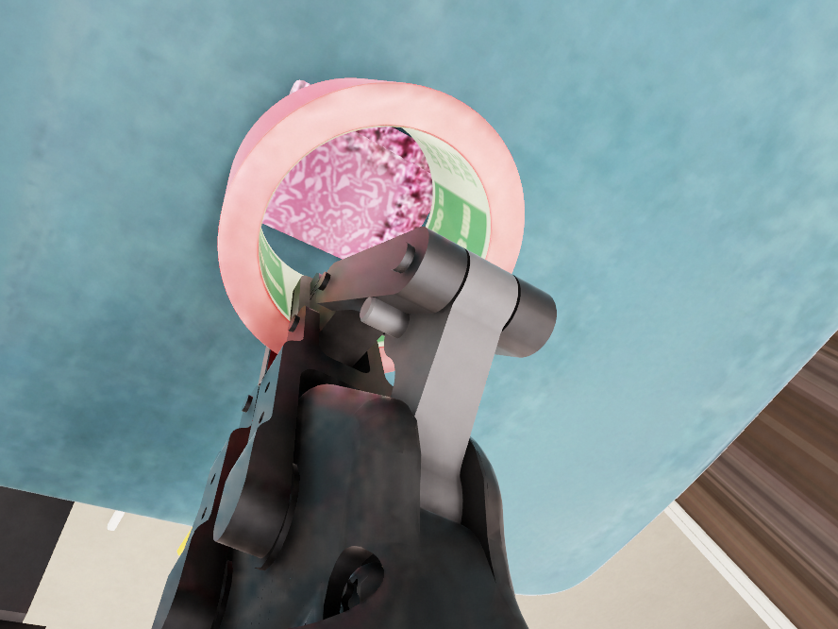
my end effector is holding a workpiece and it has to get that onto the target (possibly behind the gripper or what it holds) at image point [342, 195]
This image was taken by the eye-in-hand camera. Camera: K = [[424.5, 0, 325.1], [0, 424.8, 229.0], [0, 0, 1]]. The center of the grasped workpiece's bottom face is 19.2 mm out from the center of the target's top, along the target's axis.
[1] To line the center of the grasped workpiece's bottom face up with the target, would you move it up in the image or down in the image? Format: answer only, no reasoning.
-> Down
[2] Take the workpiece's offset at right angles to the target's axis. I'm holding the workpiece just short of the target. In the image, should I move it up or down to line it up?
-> down
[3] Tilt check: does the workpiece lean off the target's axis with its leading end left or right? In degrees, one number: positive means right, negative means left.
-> -1
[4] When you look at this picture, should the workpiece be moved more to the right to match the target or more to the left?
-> right
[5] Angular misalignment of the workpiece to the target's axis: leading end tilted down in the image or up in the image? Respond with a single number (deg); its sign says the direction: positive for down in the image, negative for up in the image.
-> 0
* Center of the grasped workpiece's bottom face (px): (347, 203)
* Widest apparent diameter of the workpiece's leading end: 238 px
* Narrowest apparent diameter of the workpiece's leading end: 221 px
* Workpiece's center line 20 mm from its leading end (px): (358, 218)
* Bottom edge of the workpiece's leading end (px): (345, 305)
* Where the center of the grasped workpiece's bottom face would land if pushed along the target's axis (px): (339, 190)
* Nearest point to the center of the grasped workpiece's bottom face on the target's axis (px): (350, 208)
